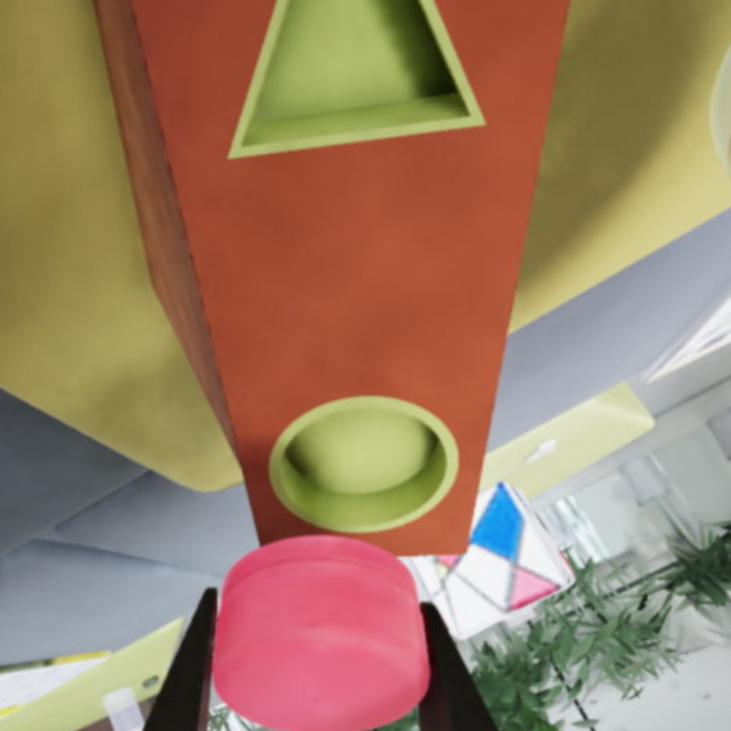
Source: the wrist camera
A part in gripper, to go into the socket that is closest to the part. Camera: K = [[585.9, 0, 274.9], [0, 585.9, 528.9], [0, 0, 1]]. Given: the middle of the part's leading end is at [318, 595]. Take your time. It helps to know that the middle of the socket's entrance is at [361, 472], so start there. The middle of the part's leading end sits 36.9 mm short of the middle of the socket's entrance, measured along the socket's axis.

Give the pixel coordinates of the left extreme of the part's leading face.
[223, 599]

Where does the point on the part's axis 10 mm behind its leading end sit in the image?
[319, 649]

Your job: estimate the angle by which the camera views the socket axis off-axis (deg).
44

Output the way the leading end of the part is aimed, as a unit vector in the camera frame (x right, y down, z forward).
[0.03, -0.76, 0.65]

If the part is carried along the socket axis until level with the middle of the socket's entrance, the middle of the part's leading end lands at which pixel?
[318, 446]

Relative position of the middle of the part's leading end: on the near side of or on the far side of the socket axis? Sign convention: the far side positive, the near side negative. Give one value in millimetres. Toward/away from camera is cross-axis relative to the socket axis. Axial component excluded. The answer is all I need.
-8.1

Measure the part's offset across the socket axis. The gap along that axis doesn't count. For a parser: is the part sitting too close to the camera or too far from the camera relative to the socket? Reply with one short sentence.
It is too close to the camera.

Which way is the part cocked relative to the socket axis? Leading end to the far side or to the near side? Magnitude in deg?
0 degrees

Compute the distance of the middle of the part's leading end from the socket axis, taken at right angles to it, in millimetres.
12.0
